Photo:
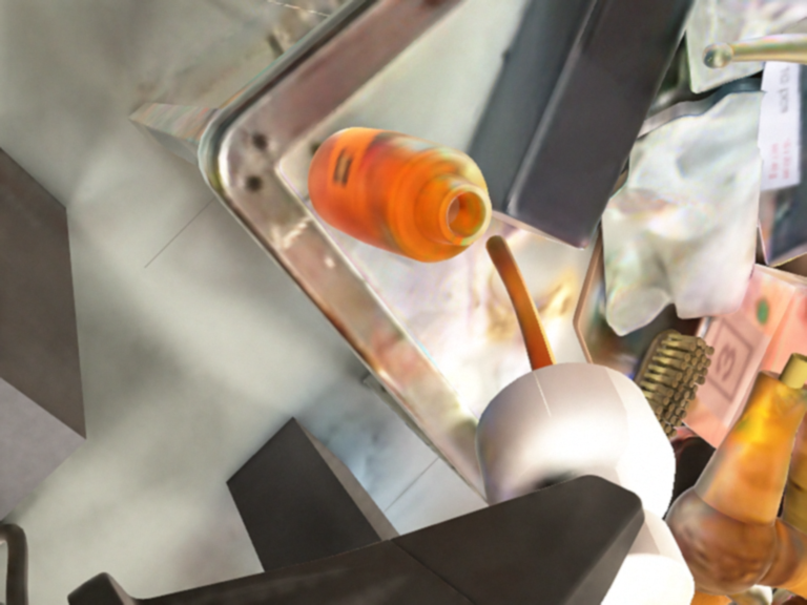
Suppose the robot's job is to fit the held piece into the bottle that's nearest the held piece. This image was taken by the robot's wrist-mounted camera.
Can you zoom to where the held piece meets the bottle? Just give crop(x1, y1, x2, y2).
crop(420, 150, 590, 320)
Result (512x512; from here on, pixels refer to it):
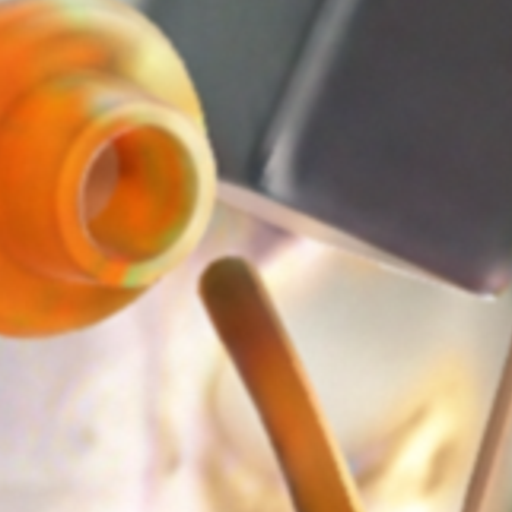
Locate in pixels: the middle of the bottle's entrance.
(139, 195)
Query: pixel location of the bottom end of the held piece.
(228, 282)
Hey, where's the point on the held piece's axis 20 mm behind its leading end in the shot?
(263, 370)
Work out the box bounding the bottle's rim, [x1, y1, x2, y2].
[81, 127, 195, 261]
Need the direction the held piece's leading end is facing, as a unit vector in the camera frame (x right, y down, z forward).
[-0.05, -0.50, 0.86]
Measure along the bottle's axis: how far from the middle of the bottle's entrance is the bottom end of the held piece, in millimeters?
12 mm
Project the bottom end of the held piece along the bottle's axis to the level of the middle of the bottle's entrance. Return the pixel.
(170, 262)
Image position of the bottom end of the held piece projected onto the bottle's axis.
(197, 212)
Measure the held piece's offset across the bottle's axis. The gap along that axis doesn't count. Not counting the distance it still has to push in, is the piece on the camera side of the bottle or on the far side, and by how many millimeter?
On the far side, 7 mm.
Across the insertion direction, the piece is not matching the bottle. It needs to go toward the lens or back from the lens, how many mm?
Toward the lens, 7 mm.
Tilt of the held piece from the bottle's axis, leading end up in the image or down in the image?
Up
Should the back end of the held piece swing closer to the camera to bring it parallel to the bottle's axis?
No
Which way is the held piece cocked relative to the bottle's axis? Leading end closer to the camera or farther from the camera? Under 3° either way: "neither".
Farther
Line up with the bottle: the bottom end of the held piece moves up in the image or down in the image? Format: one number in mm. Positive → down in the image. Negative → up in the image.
-6
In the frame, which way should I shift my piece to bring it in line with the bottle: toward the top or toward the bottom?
top
